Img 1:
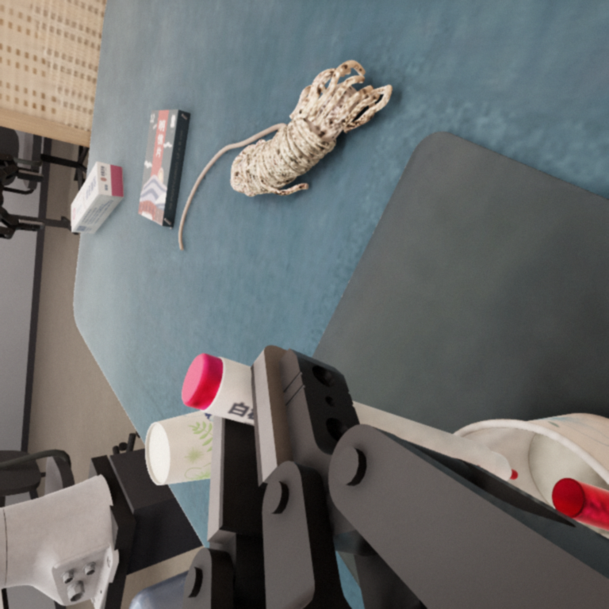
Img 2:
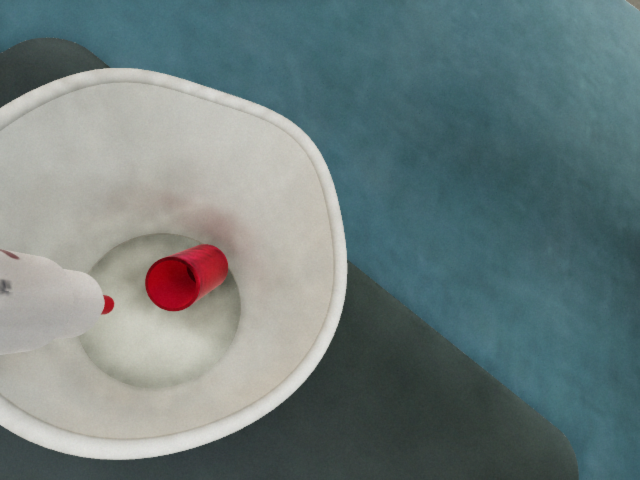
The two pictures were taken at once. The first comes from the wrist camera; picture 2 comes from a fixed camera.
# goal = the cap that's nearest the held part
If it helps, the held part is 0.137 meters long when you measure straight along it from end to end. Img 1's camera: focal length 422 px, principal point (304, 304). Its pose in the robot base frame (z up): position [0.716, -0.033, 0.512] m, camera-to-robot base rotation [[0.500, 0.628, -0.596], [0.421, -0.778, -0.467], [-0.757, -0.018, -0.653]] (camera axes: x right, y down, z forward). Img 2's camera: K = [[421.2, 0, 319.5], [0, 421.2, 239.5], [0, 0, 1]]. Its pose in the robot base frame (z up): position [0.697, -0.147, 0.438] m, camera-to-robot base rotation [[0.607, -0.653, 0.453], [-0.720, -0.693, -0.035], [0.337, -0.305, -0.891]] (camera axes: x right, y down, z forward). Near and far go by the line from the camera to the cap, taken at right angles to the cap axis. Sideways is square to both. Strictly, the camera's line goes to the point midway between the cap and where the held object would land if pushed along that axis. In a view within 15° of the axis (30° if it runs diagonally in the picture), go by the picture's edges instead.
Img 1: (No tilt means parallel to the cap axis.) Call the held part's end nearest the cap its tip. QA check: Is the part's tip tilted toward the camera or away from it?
The tip is tilted 15° away from the camera.

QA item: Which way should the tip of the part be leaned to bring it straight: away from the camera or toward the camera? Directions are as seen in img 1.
The tip should be leaned 15° toward the camera.

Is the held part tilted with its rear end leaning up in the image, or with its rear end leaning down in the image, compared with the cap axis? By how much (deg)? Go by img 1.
down, 1°

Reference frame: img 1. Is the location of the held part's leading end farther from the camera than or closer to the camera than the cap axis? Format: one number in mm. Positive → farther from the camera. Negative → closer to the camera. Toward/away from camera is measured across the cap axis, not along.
-1.7

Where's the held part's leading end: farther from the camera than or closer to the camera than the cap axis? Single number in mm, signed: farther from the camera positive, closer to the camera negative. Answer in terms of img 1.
-1.7

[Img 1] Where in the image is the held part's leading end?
(514, 474)

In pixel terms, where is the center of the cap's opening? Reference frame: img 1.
(567, 497)

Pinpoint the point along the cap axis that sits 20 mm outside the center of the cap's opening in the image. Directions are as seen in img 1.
(529, 485)

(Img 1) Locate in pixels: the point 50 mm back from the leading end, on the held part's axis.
(430, 449)

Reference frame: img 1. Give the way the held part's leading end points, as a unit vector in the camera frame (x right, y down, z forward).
[0.80, 0.36, 0.47]

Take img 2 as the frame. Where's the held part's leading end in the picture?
(107, 305)

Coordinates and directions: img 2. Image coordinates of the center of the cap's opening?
(172, 284)

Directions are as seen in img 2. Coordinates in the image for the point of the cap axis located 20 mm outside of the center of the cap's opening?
(138, 302)

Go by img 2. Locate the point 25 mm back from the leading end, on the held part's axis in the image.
(22, 302)

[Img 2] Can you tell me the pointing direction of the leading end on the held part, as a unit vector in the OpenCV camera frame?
[0.02, 0.17, 0.99]

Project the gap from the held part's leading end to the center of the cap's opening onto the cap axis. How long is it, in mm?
29.4 mm

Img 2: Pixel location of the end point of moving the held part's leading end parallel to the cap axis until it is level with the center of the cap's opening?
(165, 278)

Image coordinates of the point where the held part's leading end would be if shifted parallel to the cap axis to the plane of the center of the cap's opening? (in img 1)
(572, 493)

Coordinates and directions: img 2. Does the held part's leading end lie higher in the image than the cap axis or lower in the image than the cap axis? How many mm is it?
higher, 2.4 mm

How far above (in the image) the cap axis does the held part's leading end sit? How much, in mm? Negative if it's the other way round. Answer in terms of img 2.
+2.4
